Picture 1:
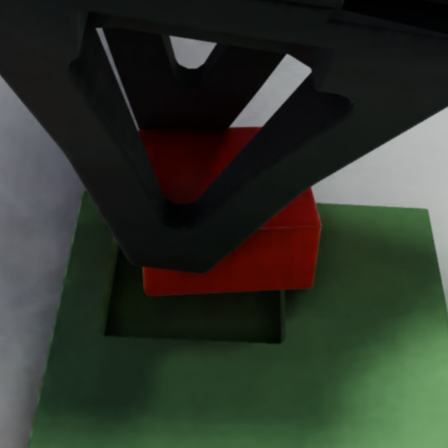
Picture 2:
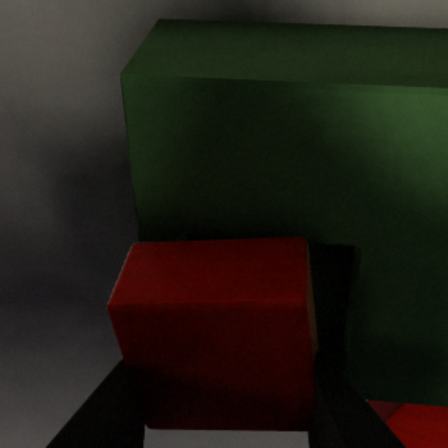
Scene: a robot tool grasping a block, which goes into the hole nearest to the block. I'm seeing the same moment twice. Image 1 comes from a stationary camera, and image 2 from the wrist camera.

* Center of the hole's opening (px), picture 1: (196, 274)
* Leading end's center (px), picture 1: (221, 237)
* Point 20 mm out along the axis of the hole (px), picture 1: (198, 193)
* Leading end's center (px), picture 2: (229, 303)
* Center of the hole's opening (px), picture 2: (265, 308)
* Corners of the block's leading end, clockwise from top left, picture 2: (129, 241), (307, 234), (320, 361), (164, 361)
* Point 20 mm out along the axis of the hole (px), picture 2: (257, 396)
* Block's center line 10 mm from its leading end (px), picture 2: (222, 346)
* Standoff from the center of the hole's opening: 4.1 mm
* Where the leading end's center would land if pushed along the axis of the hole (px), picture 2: (232, 288)
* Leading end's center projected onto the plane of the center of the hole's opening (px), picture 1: (220, 252)
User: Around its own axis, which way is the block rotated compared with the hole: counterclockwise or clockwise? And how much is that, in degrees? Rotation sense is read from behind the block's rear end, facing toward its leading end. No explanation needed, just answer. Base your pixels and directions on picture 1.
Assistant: 8 deg counterclockwise
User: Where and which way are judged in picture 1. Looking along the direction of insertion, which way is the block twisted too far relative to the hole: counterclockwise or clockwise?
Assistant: counterclockwise
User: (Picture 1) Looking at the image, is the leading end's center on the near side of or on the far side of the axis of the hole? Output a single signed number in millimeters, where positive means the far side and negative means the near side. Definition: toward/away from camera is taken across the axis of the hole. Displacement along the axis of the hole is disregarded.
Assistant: 6.5
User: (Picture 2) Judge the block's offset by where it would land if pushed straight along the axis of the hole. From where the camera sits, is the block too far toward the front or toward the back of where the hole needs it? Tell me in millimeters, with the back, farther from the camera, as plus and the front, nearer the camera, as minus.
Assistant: -3.9 mm
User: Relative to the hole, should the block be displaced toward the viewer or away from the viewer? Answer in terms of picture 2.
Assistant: Away from the viewer
